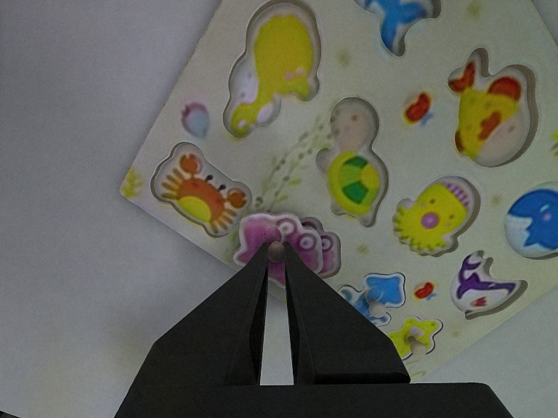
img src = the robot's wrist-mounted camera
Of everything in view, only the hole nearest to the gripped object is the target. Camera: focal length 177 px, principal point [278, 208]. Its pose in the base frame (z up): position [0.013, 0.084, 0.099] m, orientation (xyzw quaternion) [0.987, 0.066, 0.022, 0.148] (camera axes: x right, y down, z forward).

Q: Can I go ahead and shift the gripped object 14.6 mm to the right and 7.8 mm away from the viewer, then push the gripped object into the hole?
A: Yes. It's already straight, so go ahead.
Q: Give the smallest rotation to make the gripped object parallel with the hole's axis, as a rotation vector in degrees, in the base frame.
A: [0, 0, 0]
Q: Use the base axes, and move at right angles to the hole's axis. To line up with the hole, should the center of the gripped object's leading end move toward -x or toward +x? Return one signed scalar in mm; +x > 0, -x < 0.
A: +16.2
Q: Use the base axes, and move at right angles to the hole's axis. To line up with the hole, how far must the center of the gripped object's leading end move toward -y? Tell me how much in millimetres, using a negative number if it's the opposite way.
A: +3.2
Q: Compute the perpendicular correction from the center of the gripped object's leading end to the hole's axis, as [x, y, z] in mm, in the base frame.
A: [16.2, -3.2, 0.0]
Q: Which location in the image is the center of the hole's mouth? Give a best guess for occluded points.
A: [300, 251]
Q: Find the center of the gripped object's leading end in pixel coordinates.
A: [279, 247]
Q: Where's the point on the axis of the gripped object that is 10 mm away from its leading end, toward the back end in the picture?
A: [279, 255]
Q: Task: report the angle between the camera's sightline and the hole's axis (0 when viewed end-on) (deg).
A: 32
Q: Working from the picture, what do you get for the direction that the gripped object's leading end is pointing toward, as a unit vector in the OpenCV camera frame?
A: [-0.03, -0.29, 0.96]
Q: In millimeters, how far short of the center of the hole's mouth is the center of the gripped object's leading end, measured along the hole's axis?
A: 3.4 mm
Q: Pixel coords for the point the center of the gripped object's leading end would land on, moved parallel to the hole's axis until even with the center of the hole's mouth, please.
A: [279, 245]
